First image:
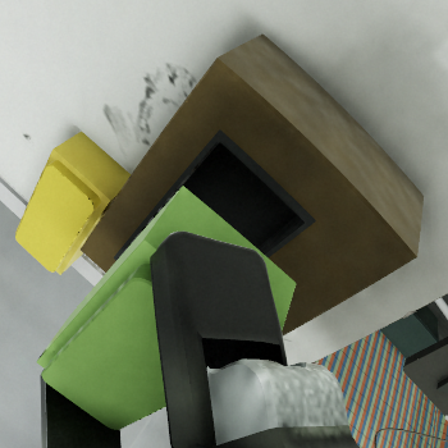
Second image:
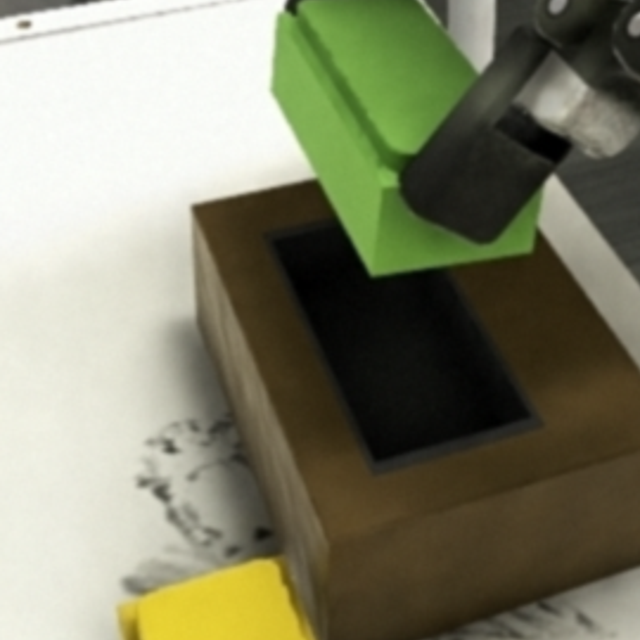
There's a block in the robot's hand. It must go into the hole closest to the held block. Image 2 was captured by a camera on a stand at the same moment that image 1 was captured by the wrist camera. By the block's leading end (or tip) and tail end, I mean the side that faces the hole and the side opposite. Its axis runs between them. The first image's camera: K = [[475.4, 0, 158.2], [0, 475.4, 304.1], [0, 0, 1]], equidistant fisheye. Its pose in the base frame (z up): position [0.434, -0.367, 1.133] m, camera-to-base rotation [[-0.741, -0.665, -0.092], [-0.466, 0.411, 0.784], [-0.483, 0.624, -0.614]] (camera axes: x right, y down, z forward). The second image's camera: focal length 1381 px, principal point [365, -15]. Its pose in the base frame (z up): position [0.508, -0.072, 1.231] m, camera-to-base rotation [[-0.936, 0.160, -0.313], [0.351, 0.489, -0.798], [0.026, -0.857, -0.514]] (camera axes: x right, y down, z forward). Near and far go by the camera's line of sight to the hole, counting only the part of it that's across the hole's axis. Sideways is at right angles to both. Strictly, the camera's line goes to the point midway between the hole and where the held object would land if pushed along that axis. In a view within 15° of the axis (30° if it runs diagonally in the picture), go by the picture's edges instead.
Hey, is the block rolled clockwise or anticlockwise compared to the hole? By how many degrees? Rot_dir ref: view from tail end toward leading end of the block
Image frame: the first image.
1° clockwise
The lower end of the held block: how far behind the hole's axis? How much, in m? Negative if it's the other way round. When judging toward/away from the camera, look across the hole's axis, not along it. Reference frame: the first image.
-0.0081
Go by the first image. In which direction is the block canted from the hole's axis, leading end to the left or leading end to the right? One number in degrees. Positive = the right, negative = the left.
-6
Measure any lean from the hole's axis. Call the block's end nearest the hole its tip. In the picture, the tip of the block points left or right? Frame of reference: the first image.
left
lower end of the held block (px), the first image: [163, 302]
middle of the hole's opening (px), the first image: [199, 241]
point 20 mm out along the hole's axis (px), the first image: [169, 278]
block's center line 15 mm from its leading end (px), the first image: [139, 344]
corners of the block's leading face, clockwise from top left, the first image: [183, 185], [296, 283], [151, 377], [69, 315]
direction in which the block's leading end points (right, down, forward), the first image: [0.39, -0.67, 0.64]
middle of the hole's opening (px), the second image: [392, 322]
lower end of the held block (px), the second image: [391, 165]
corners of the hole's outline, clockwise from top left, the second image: [271, 240], [406, 209], [532, 417], [374, 462]
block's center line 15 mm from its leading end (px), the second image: [399, 101]
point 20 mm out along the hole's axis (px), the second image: [395, 249]
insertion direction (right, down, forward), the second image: [-0.03, 0.86, 0.51]
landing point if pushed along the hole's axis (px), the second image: [385, 293]
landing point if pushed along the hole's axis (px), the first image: [218, 231]
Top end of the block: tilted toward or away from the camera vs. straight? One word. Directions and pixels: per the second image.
away
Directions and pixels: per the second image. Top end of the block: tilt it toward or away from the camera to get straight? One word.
toward
